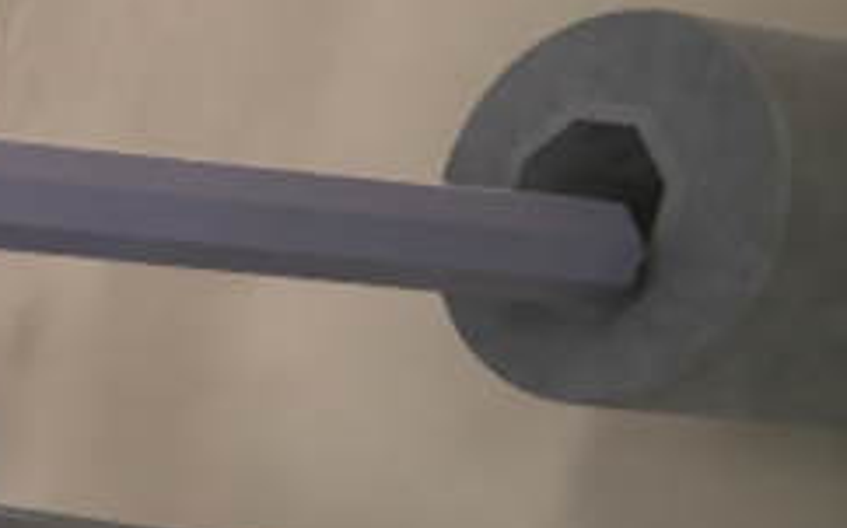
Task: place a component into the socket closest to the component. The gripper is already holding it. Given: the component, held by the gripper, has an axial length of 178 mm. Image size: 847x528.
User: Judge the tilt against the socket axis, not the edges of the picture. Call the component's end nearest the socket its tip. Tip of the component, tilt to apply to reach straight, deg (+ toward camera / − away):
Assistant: -4°

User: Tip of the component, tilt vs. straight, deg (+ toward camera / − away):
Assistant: 4°

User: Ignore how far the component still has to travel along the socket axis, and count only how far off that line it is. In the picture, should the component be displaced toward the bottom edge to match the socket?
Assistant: No

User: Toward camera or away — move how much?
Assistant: 4.1 mm away from the camera.

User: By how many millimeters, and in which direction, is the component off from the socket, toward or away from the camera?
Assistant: 4.1 mm toward the camera

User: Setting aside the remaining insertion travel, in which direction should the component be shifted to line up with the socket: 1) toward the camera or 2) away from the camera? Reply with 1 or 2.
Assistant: 2
